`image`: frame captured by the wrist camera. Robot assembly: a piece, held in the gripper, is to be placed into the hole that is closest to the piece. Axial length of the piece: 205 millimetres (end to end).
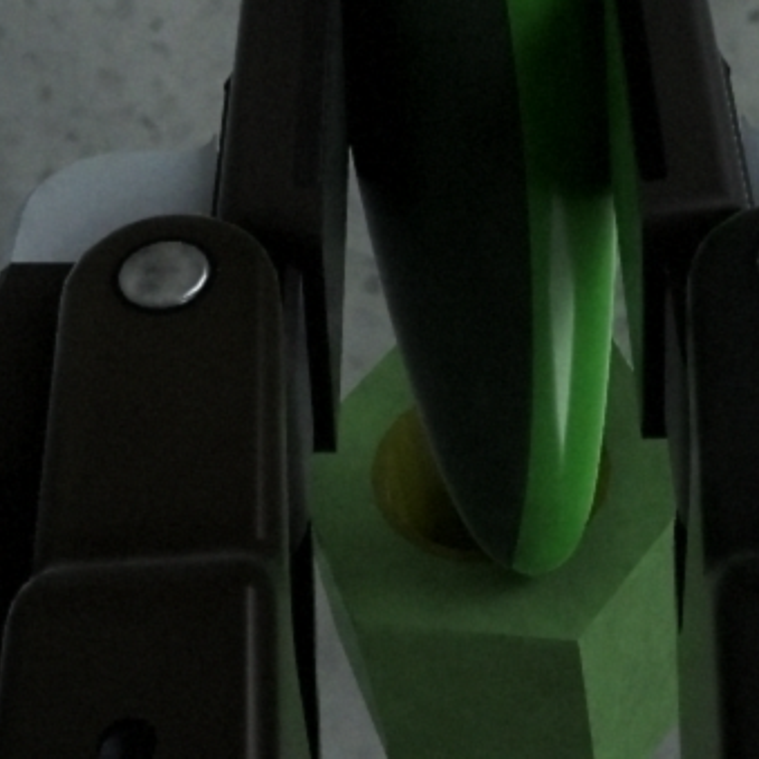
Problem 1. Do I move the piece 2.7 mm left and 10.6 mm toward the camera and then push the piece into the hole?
Not yet. That move goes the wrong way. Tilt the piece's back end 16 deg toward the camera, pivoting on its leading end. Shift the piece 2.7 mm left and 10.6 mm away from the camera. Then guide it straight in.

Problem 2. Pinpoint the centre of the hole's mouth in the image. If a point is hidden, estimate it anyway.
(489, 469)

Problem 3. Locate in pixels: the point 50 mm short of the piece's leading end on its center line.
(466, 42)

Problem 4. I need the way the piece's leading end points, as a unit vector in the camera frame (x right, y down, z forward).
[0.15, 0.88, 0.45]

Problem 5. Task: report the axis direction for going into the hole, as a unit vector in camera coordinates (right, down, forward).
[0.15, 0.71, 0.68]

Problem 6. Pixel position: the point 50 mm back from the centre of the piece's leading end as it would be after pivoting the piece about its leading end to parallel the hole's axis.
(473, 158)

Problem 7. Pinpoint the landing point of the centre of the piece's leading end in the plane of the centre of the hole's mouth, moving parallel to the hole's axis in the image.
(536, 565)

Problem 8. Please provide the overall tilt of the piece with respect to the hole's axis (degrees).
17 deg
